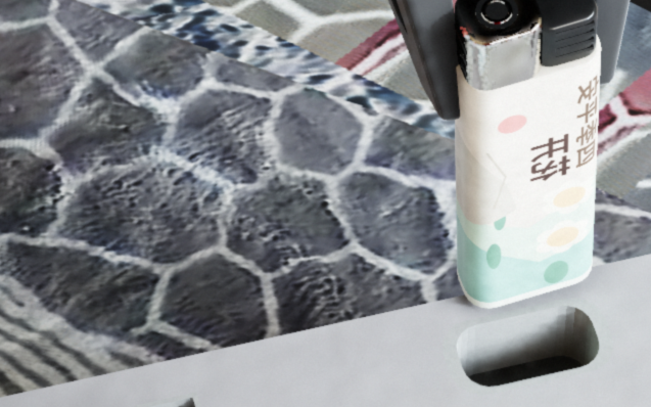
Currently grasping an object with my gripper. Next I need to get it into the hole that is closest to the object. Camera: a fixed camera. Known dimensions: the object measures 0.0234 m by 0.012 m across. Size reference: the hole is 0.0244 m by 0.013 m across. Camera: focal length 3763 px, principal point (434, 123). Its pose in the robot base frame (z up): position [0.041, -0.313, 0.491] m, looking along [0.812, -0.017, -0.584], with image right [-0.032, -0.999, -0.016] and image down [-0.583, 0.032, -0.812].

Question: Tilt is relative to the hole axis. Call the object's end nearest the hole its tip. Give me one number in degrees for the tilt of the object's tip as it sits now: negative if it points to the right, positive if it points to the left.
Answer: -2°
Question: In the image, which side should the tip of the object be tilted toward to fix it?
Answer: Left
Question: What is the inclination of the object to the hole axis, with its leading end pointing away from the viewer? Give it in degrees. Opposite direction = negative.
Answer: 3
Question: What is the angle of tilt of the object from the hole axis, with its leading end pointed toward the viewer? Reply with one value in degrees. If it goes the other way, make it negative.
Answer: -3
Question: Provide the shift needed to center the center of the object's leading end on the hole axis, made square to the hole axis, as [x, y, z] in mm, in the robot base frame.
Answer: [-13.9, 0.1, -4.4]
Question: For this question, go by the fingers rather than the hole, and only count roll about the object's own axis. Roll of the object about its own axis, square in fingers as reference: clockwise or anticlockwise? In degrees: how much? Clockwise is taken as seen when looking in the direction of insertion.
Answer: 3 degrees anticlockwise
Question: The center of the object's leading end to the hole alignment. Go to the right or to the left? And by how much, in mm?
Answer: 2 mm right
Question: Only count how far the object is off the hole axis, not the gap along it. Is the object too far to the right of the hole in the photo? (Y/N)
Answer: N
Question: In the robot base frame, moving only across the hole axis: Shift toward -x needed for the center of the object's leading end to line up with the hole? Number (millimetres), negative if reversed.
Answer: 14
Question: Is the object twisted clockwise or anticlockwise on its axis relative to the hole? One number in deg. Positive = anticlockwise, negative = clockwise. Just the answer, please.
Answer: 3
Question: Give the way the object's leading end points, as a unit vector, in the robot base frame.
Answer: [0.35, -0.01, -0.94]
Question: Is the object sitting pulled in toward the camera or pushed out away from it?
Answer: Pushed out away from the camera, 14 mm.
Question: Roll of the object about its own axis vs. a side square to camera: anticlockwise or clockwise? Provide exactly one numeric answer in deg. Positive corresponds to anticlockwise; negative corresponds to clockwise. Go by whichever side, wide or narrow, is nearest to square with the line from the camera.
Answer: 20
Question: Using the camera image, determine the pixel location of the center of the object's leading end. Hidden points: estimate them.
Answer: (524, 270)
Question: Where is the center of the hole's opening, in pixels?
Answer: (528, 345)
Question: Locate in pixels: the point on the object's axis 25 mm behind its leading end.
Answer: (525, 193)
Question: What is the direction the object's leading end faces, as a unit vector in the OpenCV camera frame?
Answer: [0.01, 0.55, 0.83]
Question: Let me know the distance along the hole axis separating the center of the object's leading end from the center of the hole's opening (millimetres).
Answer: 2
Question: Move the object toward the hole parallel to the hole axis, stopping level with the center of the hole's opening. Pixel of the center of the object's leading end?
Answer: (524, 276)
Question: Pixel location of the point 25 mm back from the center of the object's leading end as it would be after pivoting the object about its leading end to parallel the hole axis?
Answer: (531, 186)
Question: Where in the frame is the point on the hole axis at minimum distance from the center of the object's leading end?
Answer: (528, 339)
